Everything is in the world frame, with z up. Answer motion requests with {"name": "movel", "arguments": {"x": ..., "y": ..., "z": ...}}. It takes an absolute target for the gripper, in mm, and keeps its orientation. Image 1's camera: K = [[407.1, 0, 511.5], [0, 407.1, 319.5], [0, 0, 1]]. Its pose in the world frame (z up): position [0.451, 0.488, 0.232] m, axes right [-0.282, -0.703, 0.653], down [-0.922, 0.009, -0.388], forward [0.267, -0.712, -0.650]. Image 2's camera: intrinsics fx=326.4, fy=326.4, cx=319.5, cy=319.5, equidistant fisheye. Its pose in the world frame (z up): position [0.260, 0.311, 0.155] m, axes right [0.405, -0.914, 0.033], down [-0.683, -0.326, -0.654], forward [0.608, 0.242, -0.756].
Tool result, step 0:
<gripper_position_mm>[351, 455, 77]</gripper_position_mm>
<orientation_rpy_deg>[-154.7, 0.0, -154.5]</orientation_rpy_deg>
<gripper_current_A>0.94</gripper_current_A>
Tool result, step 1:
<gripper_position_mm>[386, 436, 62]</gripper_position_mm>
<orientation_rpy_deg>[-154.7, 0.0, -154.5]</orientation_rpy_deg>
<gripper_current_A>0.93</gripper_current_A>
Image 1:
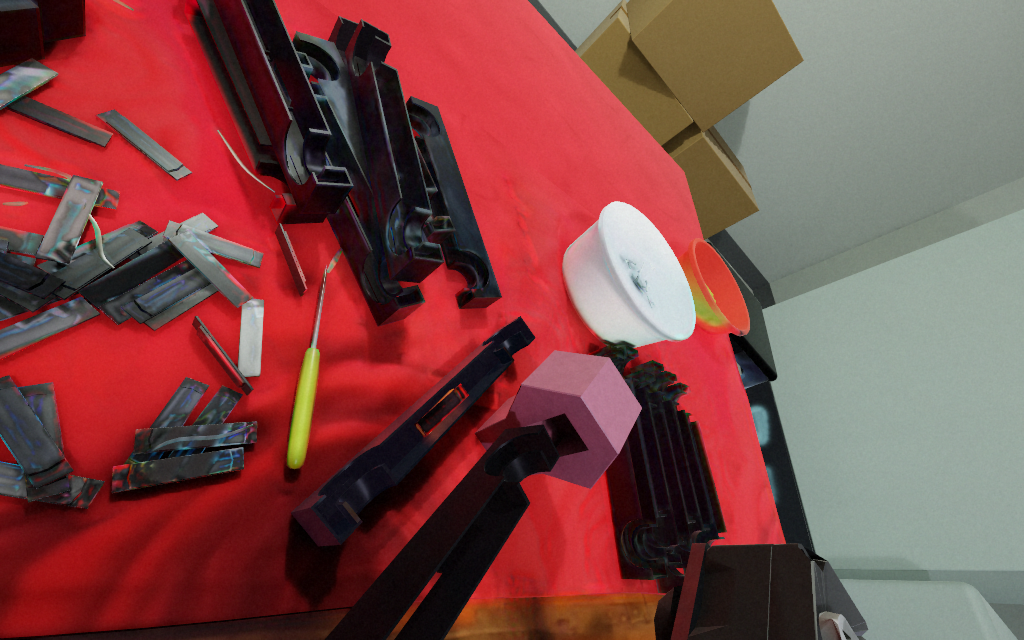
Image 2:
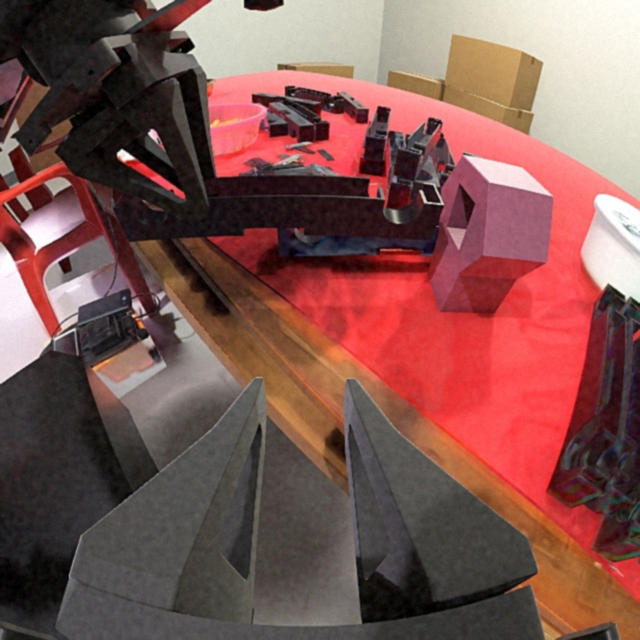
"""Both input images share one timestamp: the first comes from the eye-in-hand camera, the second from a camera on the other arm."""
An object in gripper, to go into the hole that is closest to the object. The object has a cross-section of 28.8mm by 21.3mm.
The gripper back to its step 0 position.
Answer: {"name": "movel", "arguments": {"x": 351, "y": 455, "z": 77}}
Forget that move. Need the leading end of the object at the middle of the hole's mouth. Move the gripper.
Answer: {"name": "movel", "arguments": {"x": 384, "y": 420, "z": 66}}
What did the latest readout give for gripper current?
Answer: 0.93 A
